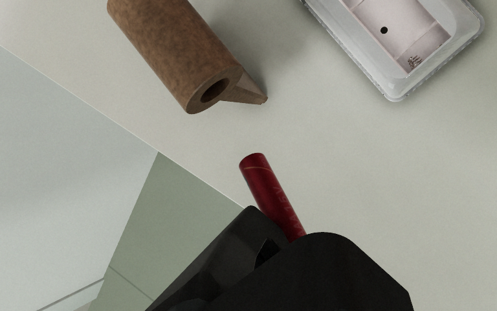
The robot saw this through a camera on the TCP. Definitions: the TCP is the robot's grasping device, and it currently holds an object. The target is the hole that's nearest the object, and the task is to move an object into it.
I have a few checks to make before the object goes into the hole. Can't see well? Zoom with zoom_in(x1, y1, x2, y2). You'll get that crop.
zoom_in(100, 60, 340, 300)
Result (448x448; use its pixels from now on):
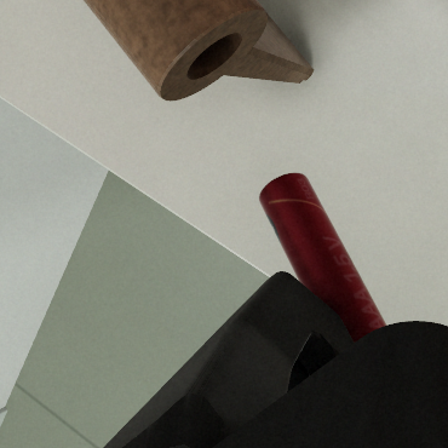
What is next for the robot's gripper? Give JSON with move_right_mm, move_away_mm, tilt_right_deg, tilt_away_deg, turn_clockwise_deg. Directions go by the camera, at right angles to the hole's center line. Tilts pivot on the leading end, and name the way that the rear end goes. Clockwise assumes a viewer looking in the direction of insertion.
{"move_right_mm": 5.5, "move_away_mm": 6.4, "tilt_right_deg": 10, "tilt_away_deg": 18, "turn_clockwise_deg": 0}
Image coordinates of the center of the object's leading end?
x=279, y=183
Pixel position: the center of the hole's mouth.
x=214, y=56
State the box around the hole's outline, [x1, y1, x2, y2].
[187, 33, 242, 79]
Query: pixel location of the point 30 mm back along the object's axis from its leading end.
x=350, y=319
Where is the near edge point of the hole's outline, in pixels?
x=207, y=47
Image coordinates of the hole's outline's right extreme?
x=242, y=34
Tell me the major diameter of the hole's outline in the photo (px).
69 px
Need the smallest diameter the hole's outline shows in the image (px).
22 px
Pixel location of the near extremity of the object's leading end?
x=272, y=172
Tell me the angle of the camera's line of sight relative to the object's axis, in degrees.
62.0°
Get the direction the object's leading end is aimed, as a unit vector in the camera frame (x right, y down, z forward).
[-0.41, -0.78, 0.47]
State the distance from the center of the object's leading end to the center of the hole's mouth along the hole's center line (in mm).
29 mm
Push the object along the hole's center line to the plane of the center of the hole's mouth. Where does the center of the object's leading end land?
x=186, y=66
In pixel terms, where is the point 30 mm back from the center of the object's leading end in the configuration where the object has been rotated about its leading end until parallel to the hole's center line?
x=381, y=309
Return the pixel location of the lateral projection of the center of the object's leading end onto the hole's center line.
x=306, y=169
